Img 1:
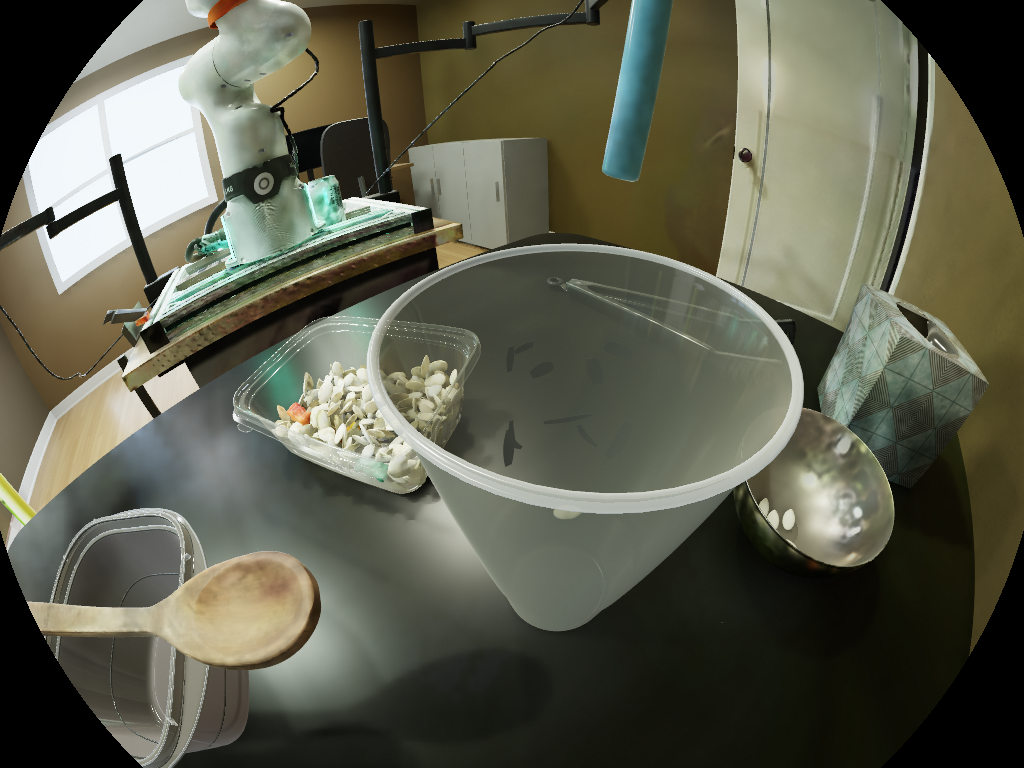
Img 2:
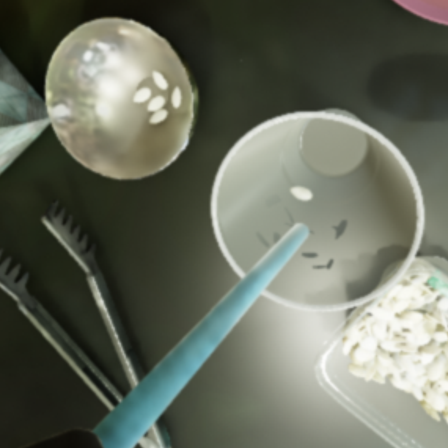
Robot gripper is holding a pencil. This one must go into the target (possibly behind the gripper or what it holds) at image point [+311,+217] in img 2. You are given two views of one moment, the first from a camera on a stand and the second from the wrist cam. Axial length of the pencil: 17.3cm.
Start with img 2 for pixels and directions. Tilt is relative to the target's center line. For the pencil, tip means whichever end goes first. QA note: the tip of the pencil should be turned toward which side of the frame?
Left

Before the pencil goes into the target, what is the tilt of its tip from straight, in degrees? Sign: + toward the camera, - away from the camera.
-1.7°

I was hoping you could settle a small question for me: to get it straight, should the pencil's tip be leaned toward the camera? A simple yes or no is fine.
Yes

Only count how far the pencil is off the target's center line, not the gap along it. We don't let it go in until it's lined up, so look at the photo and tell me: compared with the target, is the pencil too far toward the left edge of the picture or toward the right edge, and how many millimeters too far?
Toward the left edge, 2.5 mm

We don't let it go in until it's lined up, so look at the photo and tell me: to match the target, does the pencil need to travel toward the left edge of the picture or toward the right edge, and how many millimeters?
Toward the right edge, 2.5 mm

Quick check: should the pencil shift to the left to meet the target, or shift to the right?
It should shift to the right.

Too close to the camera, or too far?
Too close.

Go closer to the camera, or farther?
Farther.
